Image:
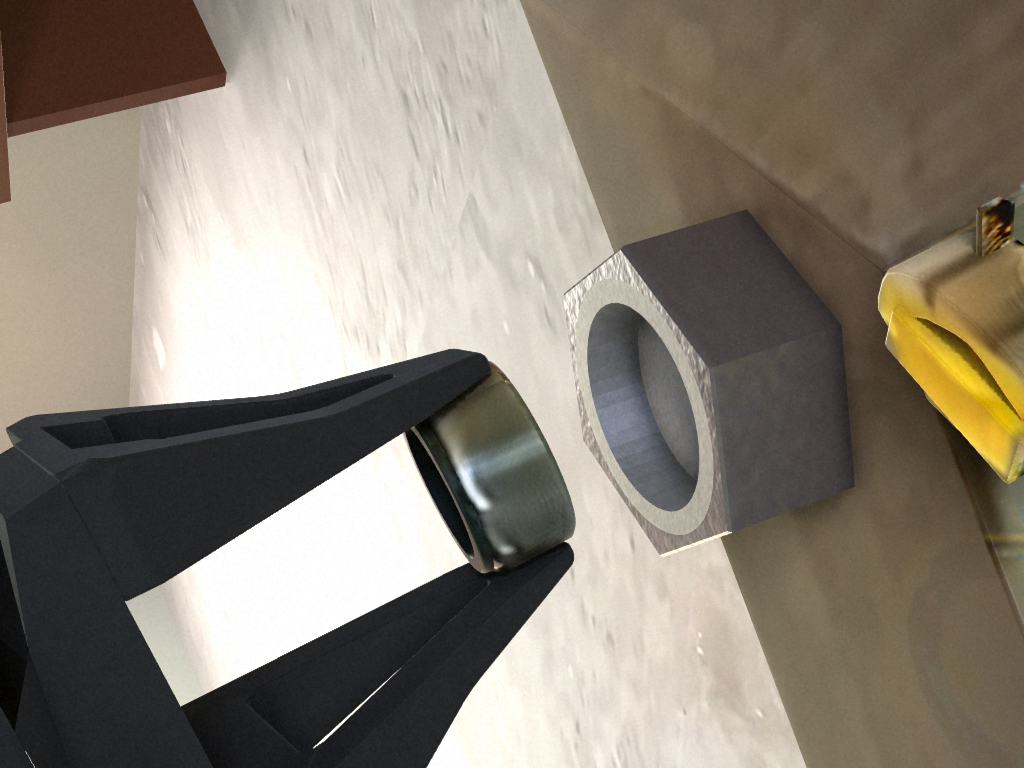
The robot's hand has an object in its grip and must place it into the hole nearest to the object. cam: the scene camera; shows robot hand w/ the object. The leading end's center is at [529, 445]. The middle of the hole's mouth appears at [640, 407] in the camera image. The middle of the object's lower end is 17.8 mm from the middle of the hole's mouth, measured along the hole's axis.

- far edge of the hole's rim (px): [599, 421]
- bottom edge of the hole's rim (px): [675, 511]
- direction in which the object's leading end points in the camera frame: [0.88, -0.44, 0.18]
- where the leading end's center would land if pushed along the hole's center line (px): [616, 416]
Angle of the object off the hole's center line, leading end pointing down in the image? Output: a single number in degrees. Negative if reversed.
-9
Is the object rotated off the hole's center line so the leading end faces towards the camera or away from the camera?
towards
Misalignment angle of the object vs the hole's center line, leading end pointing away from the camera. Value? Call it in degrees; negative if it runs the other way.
-11
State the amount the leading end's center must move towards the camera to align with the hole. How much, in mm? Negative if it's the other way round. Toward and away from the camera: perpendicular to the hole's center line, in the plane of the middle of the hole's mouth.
11
